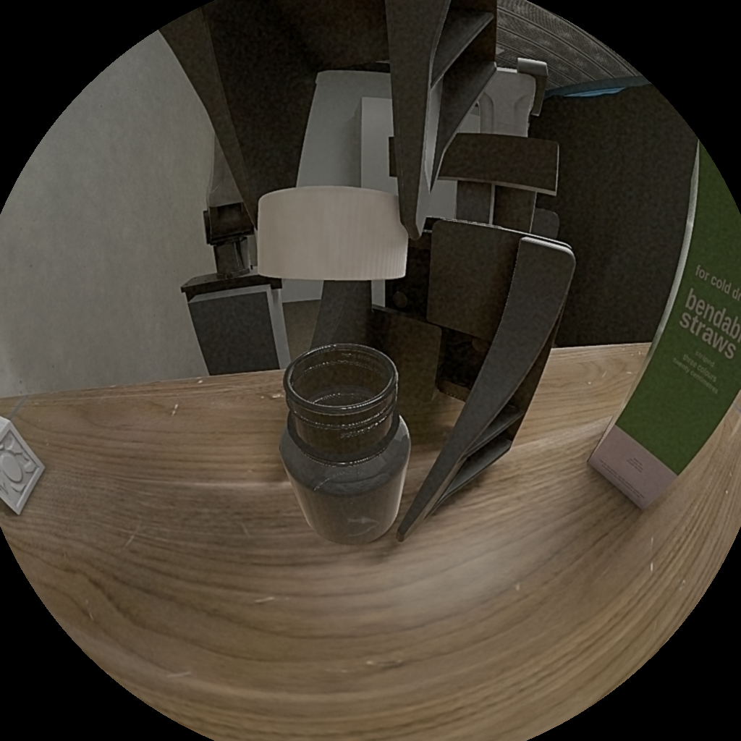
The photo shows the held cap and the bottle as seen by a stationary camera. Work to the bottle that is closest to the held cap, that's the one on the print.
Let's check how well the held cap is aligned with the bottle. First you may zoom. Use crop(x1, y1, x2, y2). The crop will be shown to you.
crop(160, 80, 540, 460)
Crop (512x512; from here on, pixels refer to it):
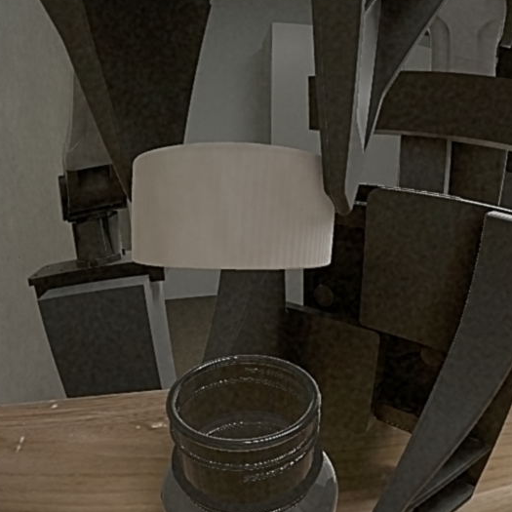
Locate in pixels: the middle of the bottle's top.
(242, 391)
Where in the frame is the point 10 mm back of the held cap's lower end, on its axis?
(233, 204)
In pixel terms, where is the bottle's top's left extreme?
(164, 396)
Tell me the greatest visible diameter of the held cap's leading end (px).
198
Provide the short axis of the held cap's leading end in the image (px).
22
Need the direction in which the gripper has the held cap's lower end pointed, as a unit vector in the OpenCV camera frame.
[-0.07, 0.89, 0.44]
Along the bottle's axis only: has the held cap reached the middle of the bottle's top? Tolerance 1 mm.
No
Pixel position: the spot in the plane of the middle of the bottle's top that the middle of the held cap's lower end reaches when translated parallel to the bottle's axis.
(237, 378)
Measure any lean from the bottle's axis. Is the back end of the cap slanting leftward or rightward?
It slants rightward.
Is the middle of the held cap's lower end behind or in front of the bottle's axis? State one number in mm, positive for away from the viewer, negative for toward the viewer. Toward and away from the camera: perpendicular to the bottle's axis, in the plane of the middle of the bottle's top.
5.1
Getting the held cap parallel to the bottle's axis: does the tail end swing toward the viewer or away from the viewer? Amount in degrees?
8° toward
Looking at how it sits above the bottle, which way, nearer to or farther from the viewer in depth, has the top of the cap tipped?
Away from the viewer
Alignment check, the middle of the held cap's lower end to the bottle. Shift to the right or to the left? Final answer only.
Right
